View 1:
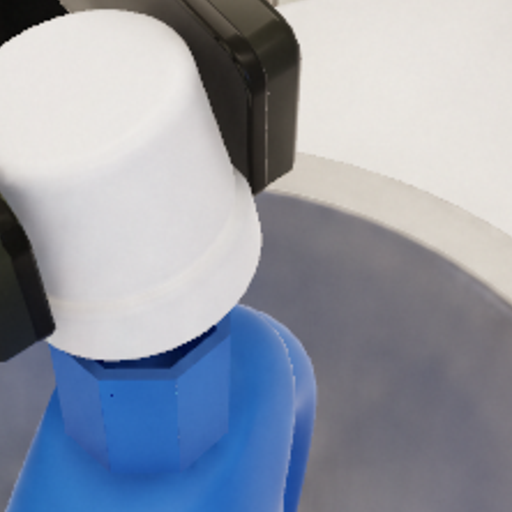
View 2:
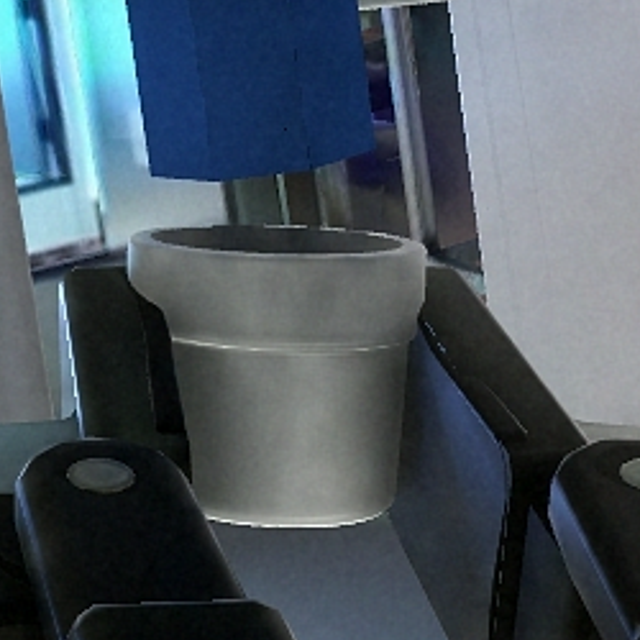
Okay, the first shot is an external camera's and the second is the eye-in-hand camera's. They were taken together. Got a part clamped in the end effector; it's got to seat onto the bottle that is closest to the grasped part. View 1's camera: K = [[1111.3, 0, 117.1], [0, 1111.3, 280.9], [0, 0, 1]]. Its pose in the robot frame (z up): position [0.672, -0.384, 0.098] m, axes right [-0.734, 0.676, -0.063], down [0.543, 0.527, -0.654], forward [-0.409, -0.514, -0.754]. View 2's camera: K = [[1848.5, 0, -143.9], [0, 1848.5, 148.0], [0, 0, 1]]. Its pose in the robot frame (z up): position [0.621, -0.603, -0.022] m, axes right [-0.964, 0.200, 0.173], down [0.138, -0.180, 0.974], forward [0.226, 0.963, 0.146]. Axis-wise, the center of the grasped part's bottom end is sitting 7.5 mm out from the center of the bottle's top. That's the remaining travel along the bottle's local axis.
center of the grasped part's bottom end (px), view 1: [135, 257]
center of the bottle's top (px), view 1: [139, 305]
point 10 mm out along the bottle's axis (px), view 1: [134, 240]
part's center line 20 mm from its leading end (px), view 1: [78, 110]
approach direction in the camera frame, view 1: [0.06, 0.65, 0.75]
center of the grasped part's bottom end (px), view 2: [274, 239]
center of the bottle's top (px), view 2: [262, 155]
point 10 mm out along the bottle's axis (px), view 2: [278, 266]
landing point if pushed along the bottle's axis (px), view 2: [262, 155]
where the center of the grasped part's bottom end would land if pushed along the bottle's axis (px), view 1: [139, 305]
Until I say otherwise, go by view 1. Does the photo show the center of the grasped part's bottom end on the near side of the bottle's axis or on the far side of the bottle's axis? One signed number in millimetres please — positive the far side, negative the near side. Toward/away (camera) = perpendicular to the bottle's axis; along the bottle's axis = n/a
0.1
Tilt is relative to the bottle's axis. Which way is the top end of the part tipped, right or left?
It's tipped left.
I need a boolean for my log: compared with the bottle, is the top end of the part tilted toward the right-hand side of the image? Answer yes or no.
no
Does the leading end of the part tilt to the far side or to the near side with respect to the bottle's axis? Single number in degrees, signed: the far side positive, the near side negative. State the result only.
1
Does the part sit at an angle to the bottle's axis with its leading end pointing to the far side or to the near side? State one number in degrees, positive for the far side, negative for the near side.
1
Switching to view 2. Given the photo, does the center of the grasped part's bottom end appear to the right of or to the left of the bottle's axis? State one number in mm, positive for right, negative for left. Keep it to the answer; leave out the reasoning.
0.0
